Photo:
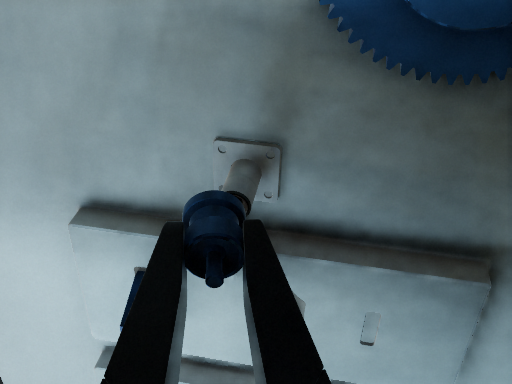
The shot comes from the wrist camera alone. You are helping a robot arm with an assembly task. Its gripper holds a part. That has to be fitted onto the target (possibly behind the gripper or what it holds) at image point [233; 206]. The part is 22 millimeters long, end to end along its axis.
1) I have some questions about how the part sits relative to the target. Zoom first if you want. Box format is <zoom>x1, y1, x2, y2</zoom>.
<zoom>130, 170, 260, 300</zoom>
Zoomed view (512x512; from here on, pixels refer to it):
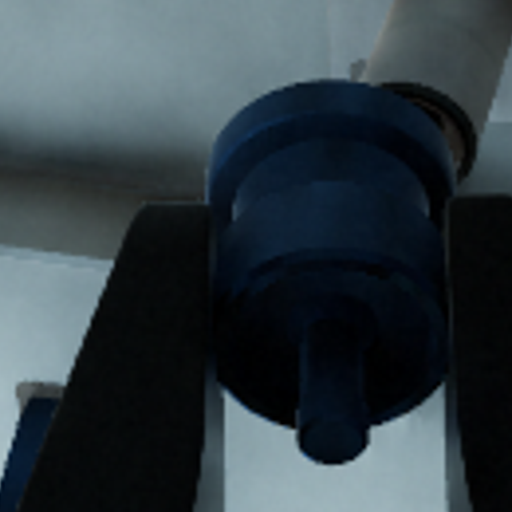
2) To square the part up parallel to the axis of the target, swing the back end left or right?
left
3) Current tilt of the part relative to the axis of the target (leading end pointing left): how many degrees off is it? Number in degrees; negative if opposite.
+13.6
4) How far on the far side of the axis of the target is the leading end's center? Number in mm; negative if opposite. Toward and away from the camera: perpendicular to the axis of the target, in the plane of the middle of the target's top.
+1
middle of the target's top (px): (408, 143)
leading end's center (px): (331, 175)
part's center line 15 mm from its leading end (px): (332, 346)
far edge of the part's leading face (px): (299, 266)
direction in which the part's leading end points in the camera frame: [-0.07, -0.58, 0.81]
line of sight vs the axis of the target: 38.8°
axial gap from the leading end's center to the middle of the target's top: 4 mm
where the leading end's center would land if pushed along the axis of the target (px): (345, 138)
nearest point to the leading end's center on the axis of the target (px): (395, 180)
